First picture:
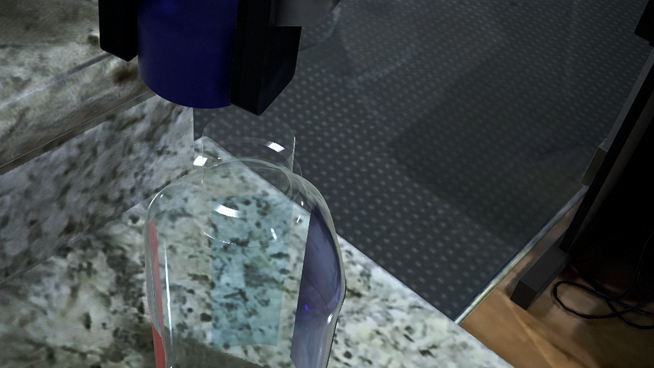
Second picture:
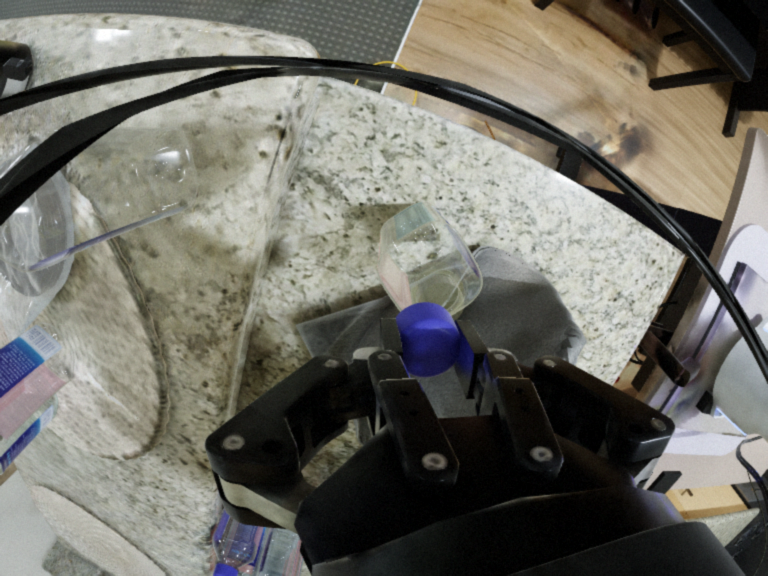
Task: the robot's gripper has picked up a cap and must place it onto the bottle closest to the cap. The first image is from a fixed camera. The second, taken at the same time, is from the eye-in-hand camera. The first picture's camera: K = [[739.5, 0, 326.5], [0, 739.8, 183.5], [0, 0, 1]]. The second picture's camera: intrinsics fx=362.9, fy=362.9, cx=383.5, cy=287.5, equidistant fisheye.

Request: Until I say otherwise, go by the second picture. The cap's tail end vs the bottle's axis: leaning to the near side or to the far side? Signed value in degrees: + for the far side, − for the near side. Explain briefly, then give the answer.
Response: If it were straight, the cap would be seen about 28° from end-on
It's seen about 30° from end-on
Its tail end leans 30 - 28 = 2° to the far side, so its leading end points to the near side
=> 2
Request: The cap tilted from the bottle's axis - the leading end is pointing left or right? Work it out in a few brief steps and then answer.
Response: Leading end at (422, 331)
20 mm back along its center line: (429, 353)
If it were straight, that would be at (426, 352)
The difference has a component of 2.9 px right
At about 2.3 px/mm, that's 2.9 / 2.3 = 1.3 mm
Its tail end leans asin(1.3 / 20) = 4° that way, so its leading end points left
=> Left
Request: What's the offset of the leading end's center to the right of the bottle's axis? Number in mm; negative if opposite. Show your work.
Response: Leading end at (422, 331), bottle at (441, 305)
Gap along the axis ≈ 22.7 mm
Pushed straight on, it lands at (419, 312)
Its miss has a component of 23.0 px left
Scale that way ≈ 1.85 px/mm
Offset = 23.0 / 1.85 = 12.4 mm
=> -12.4
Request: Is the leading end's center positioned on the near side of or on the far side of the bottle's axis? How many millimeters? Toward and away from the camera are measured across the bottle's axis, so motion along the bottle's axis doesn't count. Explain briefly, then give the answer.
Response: The second picture: leading end at (422, 331), bottle at (441, 305)
The first picture: leading end at (202, 66), bottle at (249, 138)
Let g be the gap along the axis, d the offset away from the second picture's camera, and s the offset to the right in the second picture
s ≈ -12.4 mm
In the second picture it looks 9.3 mm out along the axis: 0.42 g + 0.91 d + 0.07 s = 9.3
In the first picture it looks 17.5 mm out along the axis: 0.74 g - 0.67 d - 0.09 s = 17.5
Solving: g = 22.8 mm, d = 0.7 mm
=> Far side, 0.7 mm
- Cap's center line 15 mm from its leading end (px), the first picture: (204, 17)
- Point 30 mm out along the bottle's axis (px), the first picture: (252, 48)
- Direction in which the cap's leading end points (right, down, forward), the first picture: [-0.16, 0.65, 0.74]
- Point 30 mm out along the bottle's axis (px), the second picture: (449, 330)
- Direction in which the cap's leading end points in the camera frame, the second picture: [-0.06, -0.37, 0.93]
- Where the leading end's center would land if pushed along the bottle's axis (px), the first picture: (203, 134)
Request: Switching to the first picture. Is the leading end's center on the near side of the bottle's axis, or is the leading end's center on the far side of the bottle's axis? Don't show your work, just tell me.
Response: Far side
